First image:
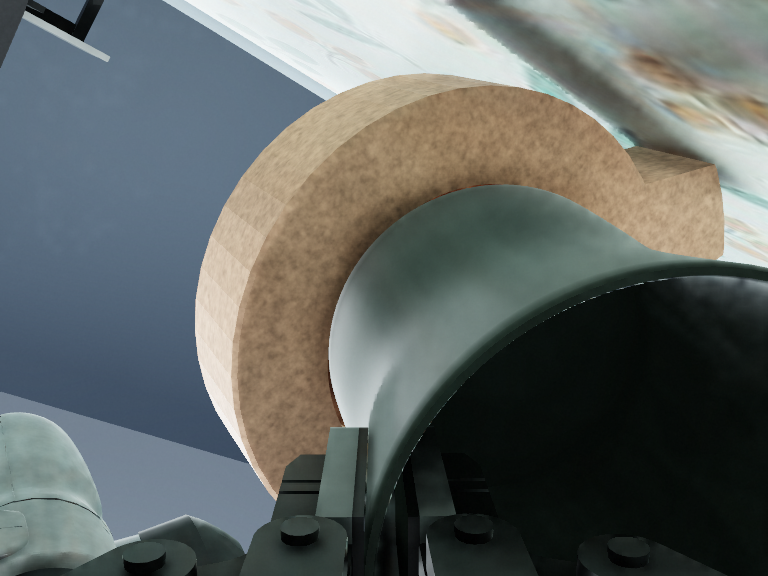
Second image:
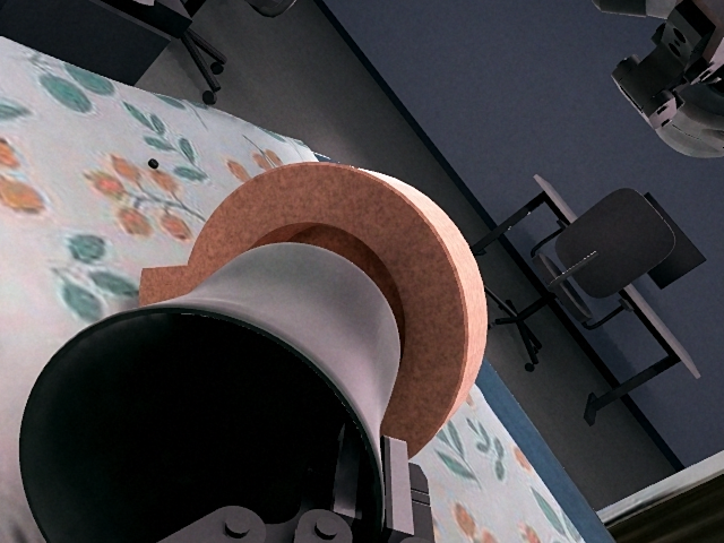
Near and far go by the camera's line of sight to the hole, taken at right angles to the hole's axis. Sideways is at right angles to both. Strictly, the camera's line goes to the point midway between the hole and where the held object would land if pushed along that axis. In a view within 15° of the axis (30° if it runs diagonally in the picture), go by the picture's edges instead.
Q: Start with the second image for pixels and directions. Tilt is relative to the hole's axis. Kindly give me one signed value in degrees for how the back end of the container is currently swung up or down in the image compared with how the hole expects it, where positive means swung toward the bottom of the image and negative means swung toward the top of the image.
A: +14.2°
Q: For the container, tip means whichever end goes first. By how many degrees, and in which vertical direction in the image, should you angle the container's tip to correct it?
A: 14.2° down
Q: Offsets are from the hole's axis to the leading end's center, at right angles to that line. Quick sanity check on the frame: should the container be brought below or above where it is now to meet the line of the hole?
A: Above
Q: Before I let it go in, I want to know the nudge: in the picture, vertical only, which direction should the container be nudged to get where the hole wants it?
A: Up
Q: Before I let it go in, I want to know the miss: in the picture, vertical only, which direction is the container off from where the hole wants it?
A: Down
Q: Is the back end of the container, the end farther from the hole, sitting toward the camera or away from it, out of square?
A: Toward the camera
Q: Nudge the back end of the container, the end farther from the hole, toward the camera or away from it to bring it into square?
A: Away from it
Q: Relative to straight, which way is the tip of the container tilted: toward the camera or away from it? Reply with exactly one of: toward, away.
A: away
